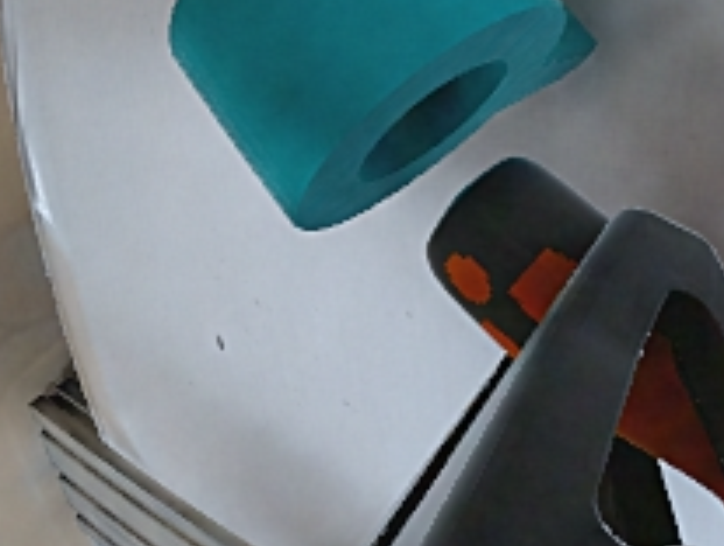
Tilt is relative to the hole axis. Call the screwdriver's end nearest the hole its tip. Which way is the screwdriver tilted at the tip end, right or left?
Left

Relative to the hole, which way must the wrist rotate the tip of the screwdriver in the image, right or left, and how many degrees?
Right, 8 degrees

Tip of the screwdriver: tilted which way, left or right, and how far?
8° to the left

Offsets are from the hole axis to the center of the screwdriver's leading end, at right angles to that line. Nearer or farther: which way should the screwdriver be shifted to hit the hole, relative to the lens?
Nearer

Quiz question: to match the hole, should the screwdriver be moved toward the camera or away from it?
Toward it

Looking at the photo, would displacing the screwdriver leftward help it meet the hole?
No

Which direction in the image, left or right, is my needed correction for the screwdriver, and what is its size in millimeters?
Right, 3.5 mm
